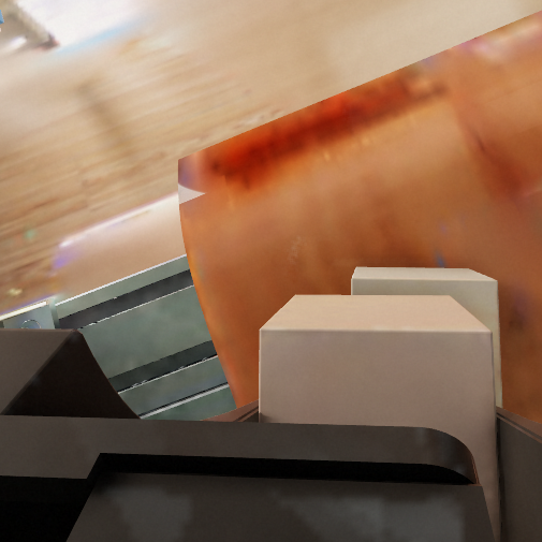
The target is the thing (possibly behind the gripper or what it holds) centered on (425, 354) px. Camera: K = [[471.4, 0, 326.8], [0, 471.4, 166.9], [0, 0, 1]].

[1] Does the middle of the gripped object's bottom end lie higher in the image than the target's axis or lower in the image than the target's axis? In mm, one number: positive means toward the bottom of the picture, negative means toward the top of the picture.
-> 4.4

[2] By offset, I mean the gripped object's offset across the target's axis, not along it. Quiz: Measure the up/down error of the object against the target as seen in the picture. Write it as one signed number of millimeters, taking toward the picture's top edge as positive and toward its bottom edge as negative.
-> -4.4 mm

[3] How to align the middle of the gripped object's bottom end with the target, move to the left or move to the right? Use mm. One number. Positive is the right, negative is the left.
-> 20.8

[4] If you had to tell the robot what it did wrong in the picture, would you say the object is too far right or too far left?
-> I'd say it's too far left.

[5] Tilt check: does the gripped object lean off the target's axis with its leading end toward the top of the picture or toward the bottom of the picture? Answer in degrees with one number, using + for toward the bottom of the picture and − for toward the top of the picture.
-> 0

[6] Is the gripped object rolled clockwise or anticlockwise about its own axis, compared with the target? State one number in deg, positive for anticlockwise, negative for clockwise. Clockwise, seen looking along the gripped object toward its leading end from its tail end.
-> 1

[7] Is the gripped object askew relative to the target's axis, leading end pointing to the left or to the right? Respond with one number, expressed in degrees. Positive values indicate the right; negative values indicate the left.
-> -1
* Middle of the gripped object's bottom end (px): [373, 376]
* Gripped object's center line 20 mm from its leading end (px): [373, 395]
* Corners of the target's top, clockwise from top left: [350, 277], [498, 279], [505, 436], [350, 429]
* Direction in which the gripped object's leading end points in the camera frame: [0.08, 0.12, 0.99]
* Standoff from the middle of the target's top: 15.4 mm
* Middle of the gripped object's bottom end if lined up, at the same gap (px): [429, 365]
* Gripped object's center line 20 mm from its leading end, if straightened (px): [373, 394]
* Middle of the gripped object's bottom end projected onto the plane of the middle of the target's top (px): [372, 364]
